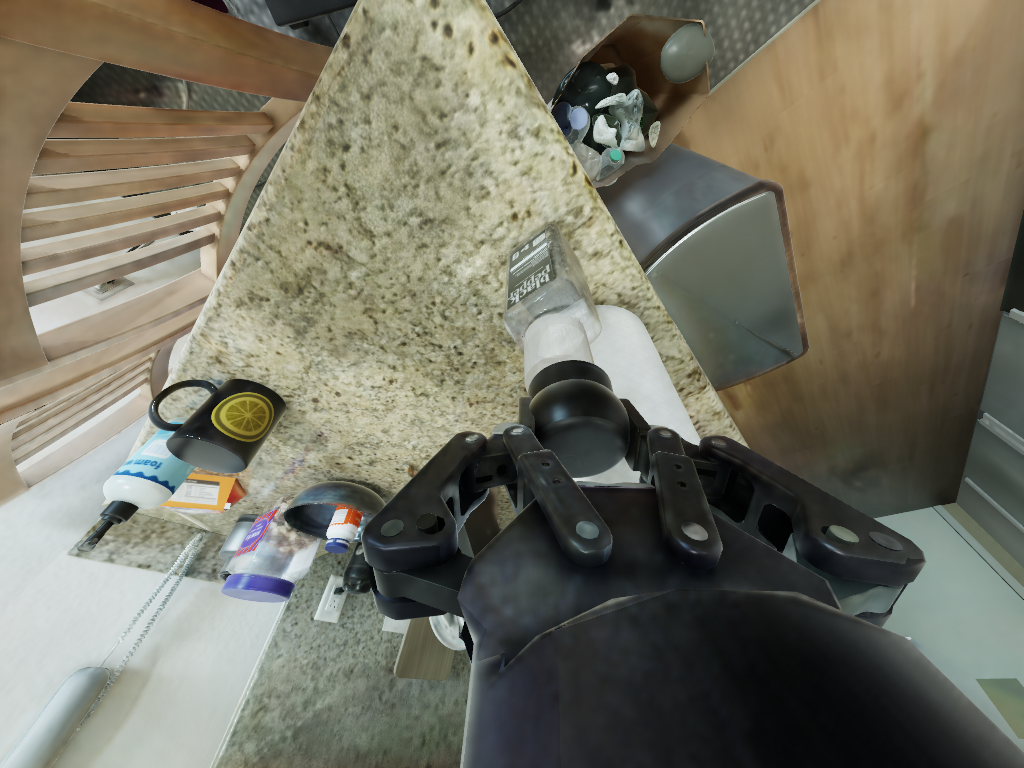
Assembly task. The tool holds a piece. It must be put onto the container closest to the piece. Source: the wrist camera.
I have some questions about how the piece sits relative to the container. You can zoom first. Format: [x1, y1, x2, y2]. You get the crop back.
[460, 300, 660, 500]
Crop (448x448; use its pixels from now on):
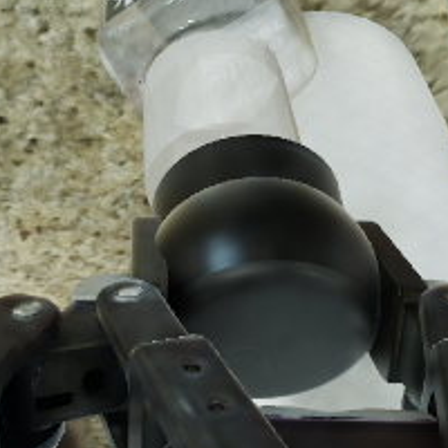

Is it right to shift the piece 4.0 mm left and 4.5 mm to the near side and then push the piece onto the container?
Not yet. Tilt the piece's rear end 4 deg to the far side, pivoting on its leading end. Then make that move, and push it straight on.

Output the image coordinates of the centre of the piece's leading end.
[244, 207]

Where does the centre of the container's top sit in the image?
[225, 184]

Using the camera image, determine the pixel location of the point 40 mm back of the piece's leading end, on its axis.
[264, 334]

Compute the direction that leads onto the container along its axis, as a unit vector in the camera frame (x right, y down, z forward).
[0.02, -0.70, 0.71]

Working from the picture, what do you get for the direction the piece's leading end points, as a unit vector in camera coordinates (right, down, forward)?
[0.03, -0.65, 0.75]

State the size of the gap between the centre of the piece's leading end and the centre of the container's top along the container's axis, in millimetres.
4.9 mm

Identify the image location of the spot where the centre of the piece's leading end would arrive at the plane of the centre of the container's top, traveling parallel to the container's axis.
[242, 194]
